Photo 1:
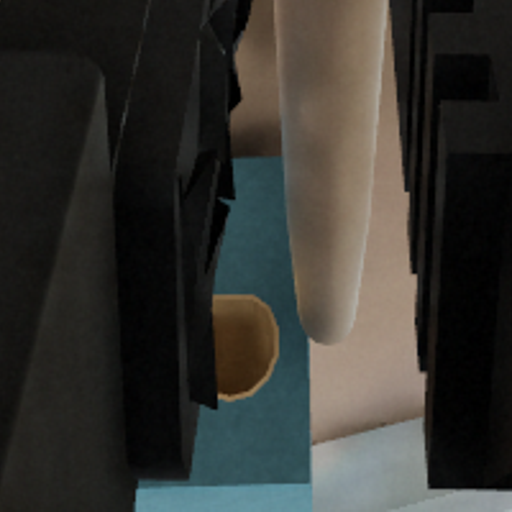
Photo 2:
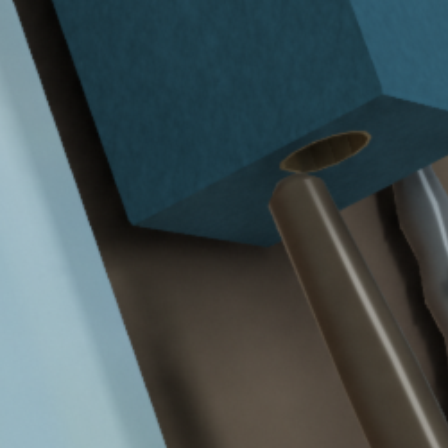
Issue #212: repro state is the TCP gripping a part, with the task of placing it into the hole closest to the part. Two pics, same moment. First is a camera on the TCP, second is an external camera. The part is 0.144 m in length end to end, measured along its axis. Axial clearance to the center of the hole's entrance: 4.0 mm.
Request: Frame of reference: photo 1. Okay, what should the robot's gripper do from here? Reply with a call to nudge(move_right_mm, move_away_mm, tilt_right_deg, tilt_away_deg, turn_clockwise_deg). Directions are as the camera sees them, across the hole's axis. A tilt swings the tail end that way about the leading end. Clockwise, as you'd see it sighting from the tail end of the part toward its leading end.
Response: nudge(-9.7, 0.2, 1, 5, 0)
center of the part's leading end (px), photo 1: (326, 317)
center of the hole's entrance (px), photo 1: (231, 342)
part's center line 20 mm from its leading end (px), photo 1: (327, 214)
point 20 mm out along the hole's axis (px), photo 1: (223, 224)
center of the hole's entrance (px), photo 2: (326, 152)
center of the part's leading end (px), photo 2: (289, 180)
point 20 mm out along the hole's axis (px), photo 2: (392, 336)
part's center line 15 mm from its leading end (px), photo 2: (351, 315)
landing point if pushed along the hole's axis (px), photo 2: (276, 143)
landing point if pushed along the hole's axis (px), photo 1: (326, 339)

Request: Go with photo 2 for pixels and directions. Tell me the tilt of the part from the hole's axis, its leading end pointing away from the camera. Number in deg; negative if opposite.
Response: 2

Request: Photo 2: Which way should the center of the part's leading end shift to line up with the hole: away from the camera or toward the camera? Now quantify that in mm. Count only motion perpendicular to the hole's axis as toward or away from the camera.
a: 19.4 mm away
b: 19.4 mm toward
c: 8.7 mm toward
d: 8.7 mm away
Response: d

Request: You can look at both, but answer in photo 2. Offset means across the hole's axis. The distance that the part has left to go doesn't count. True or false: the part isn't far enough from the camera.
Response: True
